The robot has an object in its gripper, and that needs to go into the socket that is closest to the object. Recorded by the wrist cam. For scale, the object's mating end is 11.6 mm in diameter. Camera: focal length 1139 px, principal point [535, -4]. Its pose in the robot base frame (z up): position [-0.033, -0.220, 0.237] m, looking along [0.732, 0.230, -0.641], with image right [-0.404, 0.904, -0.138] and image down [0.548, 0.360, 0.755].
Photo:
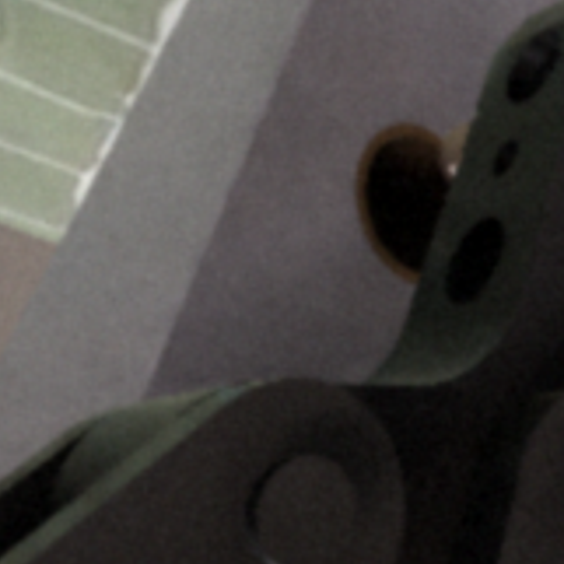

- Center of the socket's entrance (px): [420, 203]
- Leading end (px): [466, 161]
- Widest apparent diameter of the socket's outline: 142 px
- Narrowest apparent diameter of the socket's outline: 100 px
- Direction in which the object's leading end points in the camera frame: [-0.60, 0.33, 0.73]
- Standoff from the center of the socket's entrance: 9.5 mm
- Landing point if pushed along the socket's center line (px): [411, 183]
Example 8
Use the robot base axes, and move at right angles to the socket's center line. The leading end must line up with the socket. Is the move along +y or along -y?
+y
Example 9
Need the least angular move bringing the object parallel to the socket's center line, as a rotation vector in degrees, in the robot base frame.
[-3, -7, -9]
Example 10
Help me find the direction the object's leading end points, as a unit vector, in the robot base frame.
[0.96, -0.25, -0.14]
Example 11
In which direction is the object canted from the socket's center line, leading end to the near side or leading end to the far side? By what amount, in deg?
12 degrees to the far side
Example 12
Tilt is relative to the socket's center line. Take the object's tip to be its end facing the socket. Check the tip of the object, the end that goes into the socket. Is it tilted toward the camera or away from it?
Away from it
